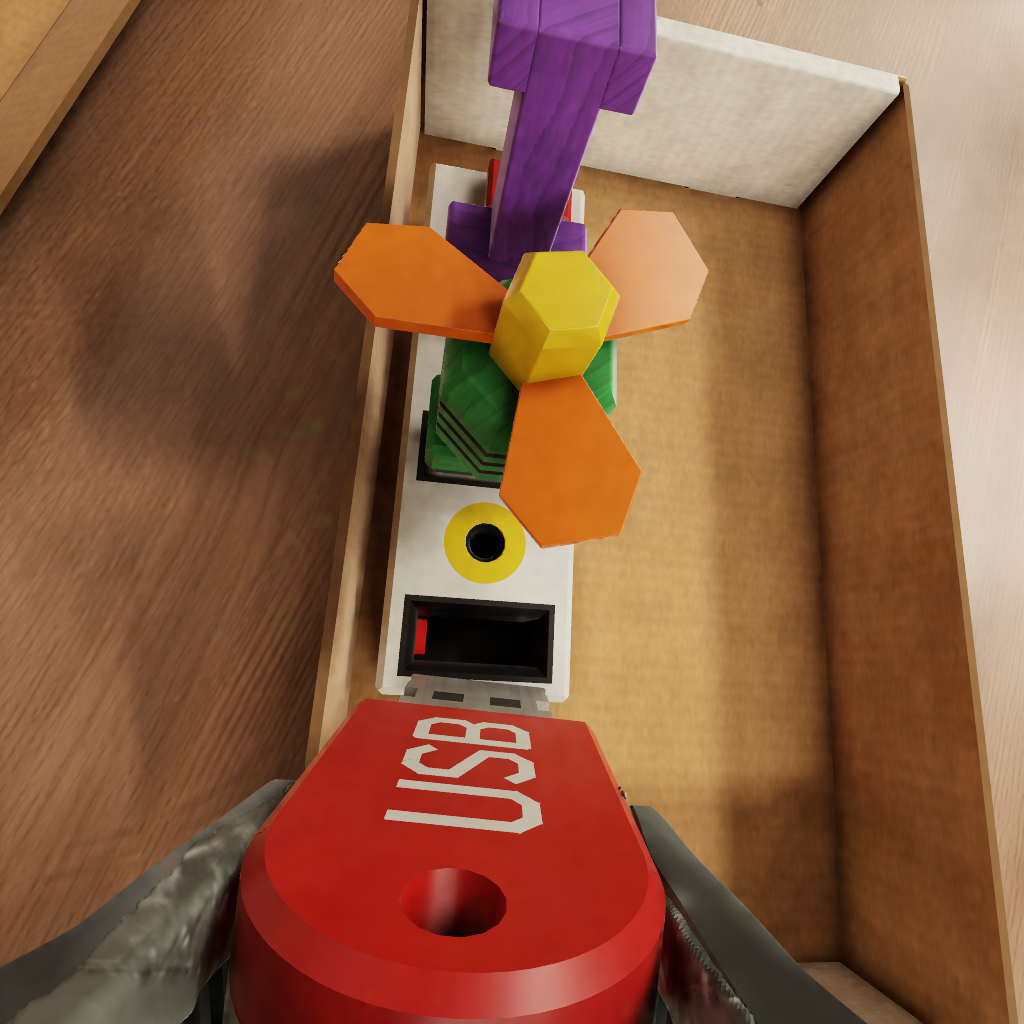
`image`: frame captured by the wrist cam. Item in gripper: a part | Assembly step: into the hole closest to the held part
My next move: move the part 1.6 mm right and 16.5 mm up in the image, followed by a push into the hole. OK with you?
Not yet. Swing the part's tail end 8° right and 12° up in the image, pivoting on its leading end. Roll it 2° counterclockwise, as seen from its tail end. Then make that move, and guide it straight in.
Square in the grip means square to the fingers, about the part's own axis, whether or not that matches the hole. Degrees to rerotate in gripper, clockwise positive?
-2°
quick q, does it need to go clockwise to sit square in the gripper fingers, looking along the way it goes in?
no
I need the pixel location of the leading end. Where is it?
[476, 704]
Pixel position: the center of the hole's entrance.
[478, 639]
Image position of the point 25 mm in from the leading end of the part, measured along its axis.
[472, 739]
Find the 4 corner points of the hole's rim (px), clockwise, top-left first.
[411, 601], [548, 611], [545, 676], [404, 668]
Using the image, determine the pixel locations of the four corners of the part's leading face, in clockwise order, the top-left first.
[414, 672], [543, 686], [538, 735], [408, 721]
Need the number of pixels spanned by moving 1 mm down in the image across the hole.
3.7
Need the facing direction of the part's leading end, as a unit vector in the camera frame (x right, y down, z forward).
[-0.03, 0.02, 1.00]
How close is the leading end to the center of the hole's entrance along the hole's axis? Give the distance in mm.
Hard to tell when looking along the axis: probably 0 to 17 mm. A side view would help.
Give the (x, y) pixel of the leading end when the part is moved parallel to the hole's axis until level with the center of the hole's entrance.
[472, 701]
